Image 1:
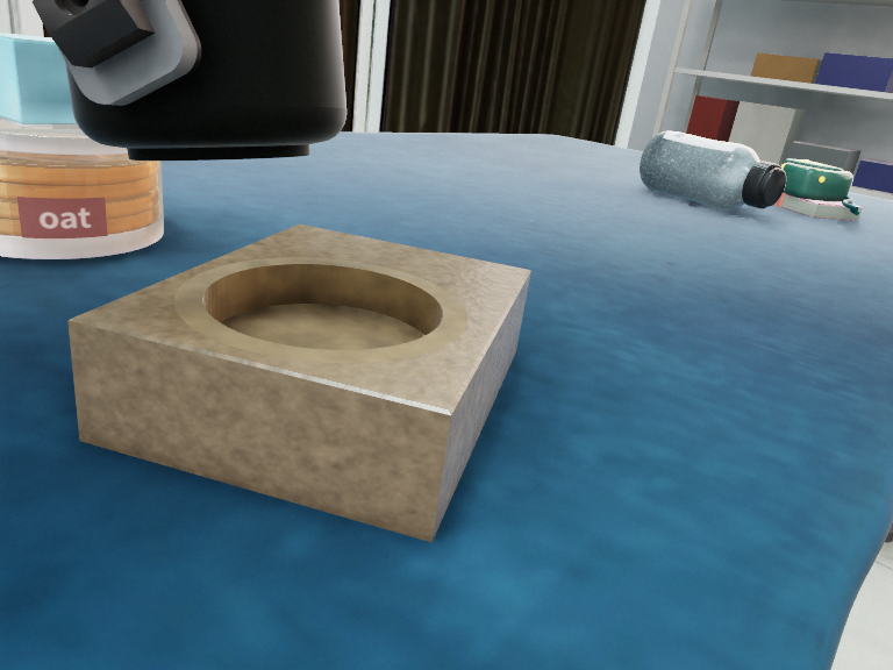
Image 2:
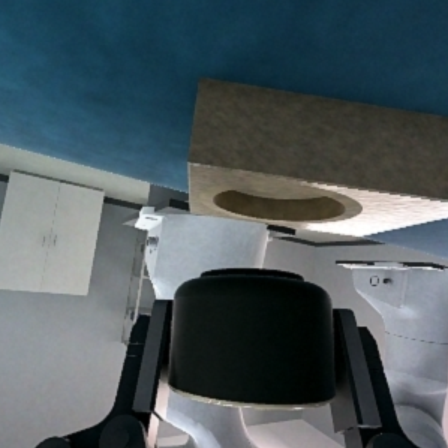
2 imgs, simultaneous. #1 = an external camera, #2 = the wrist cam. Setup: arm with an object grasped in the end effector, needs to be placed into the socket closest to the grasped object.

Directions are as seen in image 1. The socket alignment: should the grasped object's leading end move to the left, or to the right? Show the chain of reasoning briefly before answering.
Leading end at [222, 157], socket at [327, 300]
Gap along the axis ≈ 34.8 mm
Pushed straight in, it lands at [222, 297]
Its miss has a component of 104.4 px to the left
Scale that way ≈ 3.99 px/mm
Offset = 104.4 / 3.99 = 26.2 mm
=> right
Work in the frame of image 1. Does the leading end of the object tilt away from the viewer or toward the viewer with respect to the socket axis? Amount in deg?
7° toward
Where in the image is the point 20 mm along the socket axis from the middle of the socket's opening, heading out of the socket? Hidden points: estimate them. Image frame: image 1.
[332, 226]
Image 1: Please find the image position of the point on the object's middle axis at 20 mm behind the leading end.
[212, 65]
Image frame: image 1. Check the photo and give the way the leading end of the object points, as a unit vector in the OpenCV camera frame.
[0.02, 0.96, 0.29]
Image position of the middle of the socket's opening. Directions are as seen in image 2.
[276, 207]
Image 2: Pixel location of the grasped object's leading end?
[250, 277]
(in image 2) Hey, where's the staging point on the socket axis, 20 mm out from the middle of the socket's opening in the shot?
[271, 248]
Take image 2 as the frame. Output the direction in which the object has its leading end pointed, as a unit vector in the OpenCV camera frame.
[0.05, -0.96, 0.27]
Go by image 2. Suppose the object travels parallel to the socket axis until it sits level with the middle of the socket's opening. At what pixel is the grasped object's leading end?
[260, 191]
